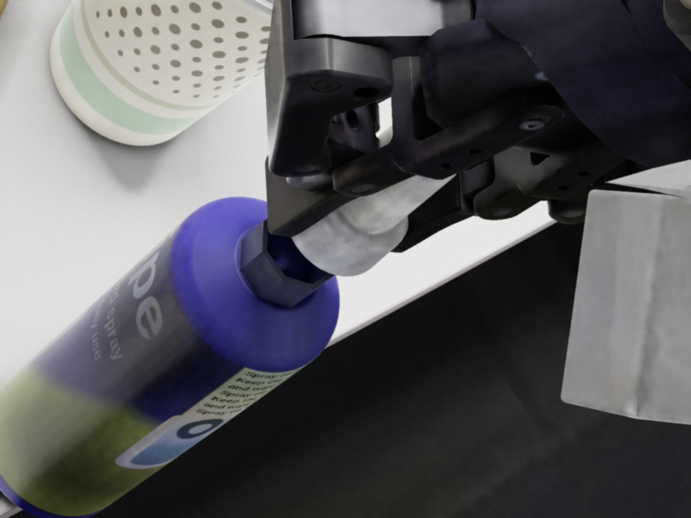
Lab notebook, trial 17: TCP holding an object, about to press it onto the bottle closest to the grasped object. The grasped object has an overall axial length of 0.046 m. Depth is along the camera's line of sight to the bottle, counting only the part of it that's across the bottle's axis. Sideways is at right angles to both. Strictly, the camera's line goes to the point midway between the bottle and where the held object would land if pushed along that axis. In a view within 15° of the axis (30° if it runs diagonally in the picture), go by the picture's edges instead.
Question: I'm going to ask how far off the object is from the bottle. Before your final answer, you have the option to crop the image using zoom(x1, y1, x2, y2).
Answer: zoom(190, 100, 410, 320)
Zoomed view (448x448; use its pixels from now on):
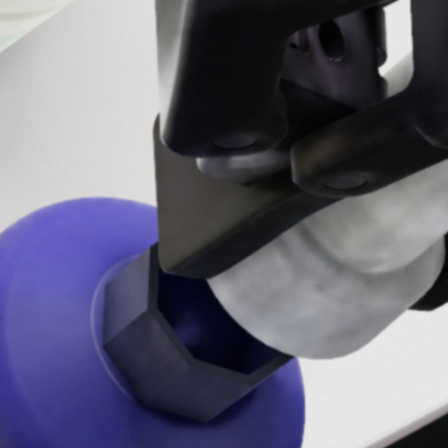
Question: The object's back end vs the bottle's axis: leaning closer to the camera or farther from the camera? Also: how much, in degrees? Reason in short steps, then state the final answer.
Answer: Leading end at [292, 256]
10 mm back along its center line: [333, 222]
If it were straight, that would be at [334, 222]
The difference has a component of 0.6 px closer to the camera
At about 5.94 px/mm, that's 0.6 / 5.94 = 0.1 mm
Its back end leans asin(0.1 / 10) = 1° that way, so its leading end points farther from the camera
Answer: Closer, 1 degree
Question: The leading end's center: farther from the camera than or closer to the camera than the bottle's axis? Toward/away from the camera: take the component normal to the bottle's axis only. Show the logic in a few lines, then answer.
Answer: Leading end at [292, 256], bottle at [223, 301]
Gap along the axis ≈ 9.5 mm
Pushed straight on, it lands at [254, 287]
Its miss has a component of 32.4 px farther from the camera
Scale that way ≈ 5.95 px/mm
Offset = 32.4 / 5.95 = 5.4 mm
Answer: Farther
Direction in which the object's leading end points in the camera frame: [-0.51, 0.41, 0.76]
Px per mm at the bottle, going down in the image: 7.9
